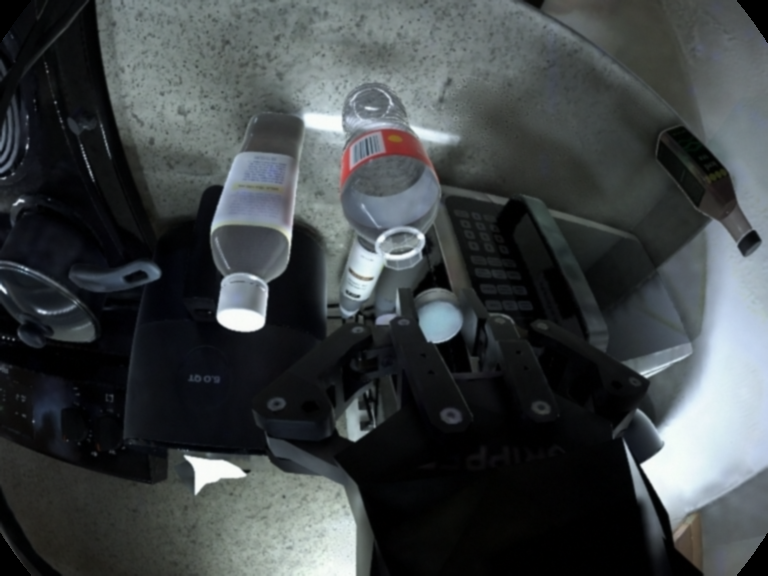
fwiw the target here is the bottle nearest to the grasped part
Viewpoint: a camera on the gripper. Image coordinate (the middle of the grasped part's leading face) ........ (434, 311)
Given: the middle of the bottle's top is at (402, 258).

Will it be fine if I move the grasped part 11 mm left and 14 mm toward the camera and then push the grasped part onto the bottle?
Not yet. Tilt the grasped part's rear end 32° away from the camera, pivoting on its leading end. Then make that move, and push it straight on.
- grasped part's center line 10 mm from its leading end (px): (437, 320)
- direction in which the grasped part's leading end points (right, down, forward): [-0.03, -0.44, 0.90]
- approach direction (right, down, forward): [-0.12, -0.84, 0.53]
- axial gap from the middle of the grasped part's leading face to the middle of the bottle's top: 28 mm
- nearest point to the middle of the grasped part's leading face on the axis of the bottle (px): (411, 303)
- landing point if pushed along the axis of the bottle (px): (424, 268)
